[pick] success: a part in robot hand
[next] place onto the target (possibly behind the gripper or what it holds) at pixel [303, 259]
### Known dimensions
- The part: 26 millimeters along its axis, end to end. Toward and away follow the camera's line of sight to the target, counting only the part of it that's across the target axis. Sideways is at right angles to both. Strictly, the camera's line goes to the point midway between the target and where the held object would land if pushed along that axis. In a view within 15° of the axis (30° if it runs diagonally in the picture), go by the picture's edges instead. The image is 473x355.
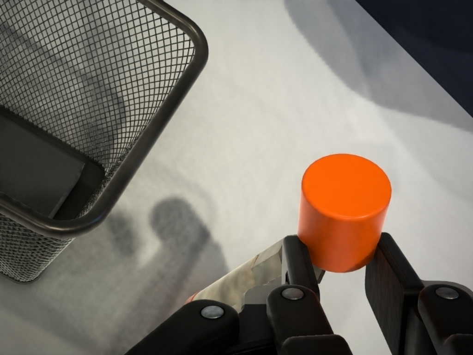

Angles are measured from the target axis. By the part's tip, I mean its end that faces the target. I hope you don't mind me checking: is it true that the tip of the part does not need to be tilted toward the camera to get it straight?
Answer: No
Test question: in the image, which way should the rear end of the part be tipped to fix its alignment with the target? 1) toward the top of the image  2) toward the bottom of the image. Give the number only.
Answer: 2
